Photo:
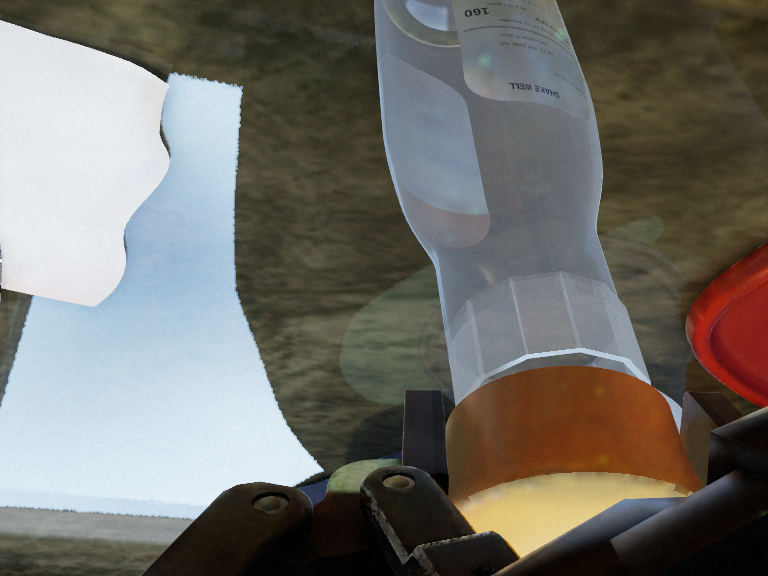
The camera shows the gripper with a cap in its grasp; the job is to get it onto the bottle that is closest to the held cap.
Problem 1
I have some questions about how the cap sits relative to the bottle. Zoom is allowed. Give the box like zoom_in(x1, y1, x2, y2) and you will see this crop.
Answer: zoom_in(370, 256, 690, 576)
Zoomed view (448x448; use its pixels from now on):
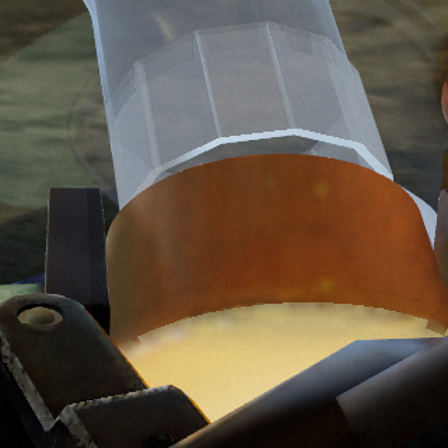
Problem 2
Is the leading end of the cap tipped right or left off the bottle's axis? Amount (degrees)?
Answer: right, 5°
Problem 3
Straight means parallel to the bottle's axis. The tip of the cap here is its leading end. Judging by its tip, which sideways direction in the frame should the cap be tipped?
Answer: Left
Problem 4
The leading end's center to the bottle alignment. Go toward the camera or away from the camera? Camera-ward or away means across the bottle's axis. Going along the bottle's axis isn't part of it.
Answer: away
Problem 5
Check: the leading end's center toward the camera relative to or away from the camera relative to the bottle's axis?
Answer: toward
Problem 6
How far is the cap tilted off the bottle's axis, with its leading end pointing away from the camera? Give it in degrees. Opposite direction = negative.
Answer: 0
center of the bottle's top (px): (256,212)
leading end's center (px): (261,243)
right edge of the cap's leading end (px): (425,224)
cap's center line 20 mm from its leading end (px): (278,373)
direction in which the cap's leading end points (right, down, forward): [0.03, -0.76, 0.66]
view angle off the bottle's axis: 57°
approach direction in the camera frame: [-0.05, -0.74, 0.67]
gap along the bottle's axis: 6.3 mm
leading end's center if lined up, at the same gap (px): (264,249)
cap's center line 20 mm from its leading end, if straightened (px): (291,371)
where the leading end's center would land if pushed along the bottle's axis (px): (253,206)
